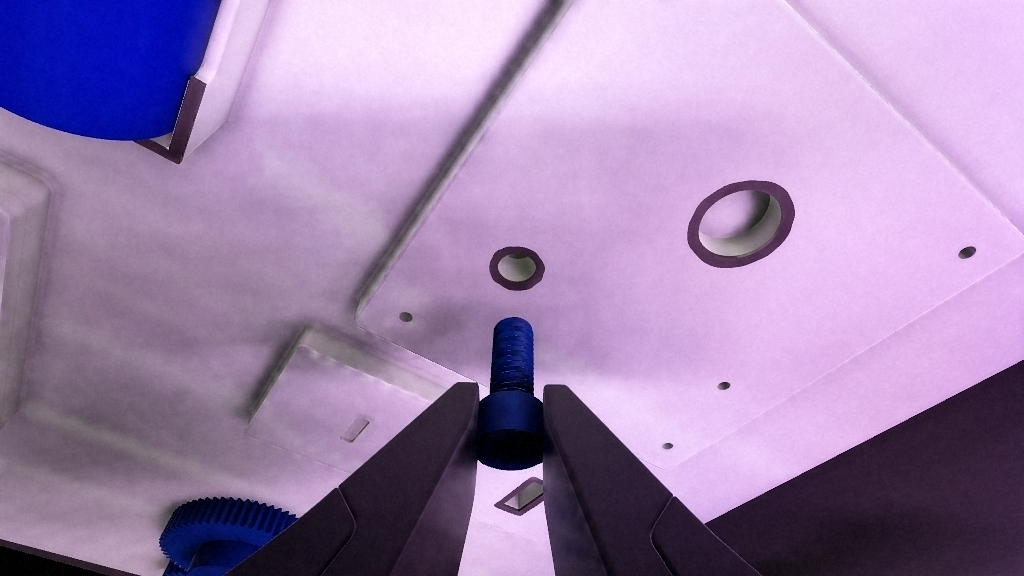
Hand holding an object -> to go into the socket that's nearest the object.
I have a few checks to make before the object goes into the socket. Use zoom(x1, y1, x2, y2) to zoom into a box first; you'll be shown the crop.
zoom(380, 230, 640, 490)
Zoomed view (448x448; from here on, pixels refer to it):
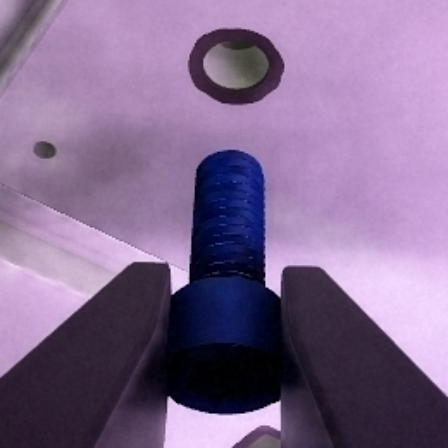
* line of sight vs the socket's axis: 37°
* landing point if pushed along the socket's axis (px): (234, 82)
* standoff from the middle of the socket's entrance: 0.018 m
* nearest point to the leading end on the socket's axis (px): (231, 158)
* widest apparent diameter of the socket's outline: 66 px
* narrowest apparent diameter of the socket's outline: 52 px
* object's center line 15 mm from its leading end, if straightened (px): (226, 271)
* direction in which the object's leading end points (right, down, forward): [0.02, -0.66, 0.75]
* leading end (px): (230, 174)
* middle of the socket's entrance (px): (235, 67)
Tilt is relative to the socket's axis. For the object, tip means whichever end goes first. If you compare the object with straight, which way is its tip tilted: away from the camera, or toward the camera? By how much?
Toward the camera, 2 degrees
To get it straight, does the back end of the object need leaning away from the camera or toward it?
Toward the camera
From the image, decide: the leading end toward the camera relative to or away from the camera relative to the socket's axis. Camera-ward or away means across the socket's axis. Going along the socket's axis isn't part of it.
away
